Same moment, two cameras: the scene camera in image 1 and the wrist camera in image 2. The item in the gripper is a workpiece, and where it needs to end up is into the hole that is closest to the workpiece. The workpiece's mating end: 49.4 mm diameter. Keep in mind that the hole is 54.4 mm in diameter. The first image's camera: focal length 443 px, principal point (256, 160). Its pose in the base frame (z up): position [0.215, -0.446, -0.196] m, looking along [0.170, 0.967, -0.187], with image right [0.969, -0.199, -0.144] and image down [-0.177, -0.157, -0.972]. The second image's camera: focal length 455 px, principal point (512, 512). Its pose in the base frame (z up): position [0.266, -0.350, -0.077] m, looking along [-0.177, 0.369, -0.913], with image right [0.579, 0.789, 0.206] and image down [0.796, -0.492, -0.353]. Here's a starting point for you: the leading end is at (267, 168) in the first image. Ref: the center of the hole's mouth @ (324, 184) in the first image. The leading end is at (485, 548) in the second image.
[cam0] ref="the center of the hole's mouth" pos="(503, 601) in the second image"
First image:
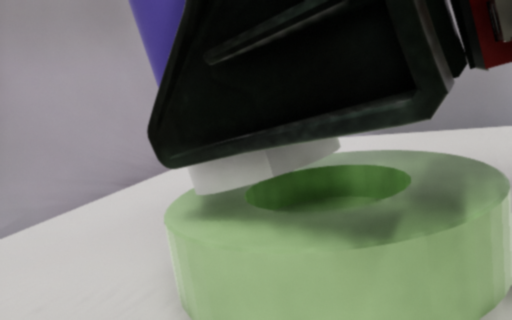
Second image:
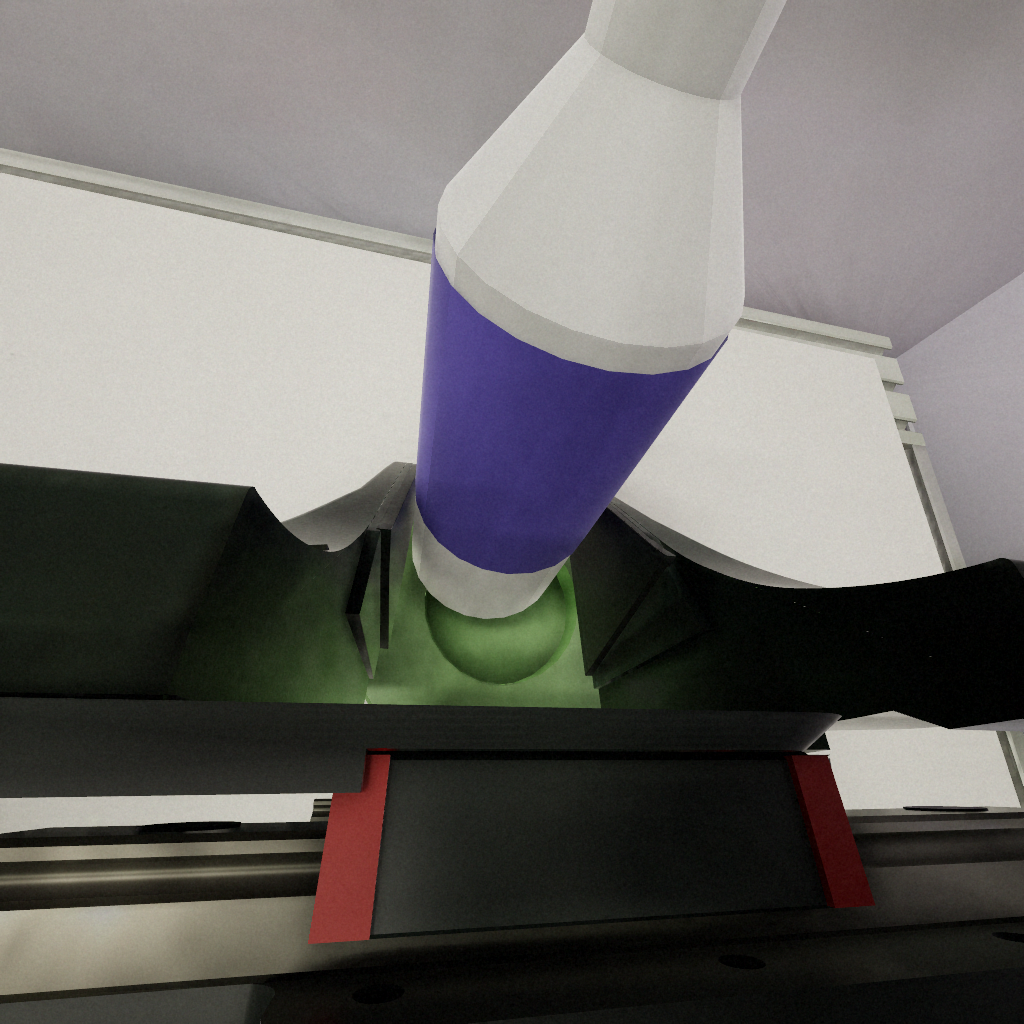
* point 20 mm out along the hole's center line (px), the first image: (317, 125)
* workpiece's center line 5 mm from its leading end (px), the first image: (262, 154)
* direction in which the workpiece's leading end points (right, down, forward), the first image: [0.31, 0.95, 0.08]
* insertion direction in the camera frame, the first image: [0.14, 0.97, 0.19]
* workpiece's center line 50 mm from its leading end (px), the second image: (518, 458)
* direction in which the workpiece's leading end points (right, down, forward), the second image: [-0.22, 0.53, 0.82]
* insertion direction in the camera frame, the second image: [-0.21, 0.35, 0.91]
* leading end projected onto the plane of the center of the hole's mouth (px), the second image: (481, 555)
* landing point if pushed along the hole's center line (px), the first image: (270, 192)
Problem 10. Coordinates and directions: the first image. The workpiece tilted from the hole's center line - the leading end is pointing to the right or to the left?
right
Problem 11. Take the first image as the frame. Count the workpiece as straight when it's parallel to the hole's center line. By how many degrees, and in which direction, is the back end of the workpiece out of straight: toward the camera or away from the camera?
5°, away from the camera
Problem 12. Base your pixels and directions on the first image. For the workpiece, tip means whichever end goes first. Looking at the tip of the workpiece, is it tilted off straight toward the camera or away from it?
Toward
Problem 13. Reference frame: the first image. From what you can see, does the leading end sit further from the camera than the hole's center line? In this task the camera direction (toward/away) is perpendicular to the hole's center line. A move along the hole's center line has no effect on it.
no
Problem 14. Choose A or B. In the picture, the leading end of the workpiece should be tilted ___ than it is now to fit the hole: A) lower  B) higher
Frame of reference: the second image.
B
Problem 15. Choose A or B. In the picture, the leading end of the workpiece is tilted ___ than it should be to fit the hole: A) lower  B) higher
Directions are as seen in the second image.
A
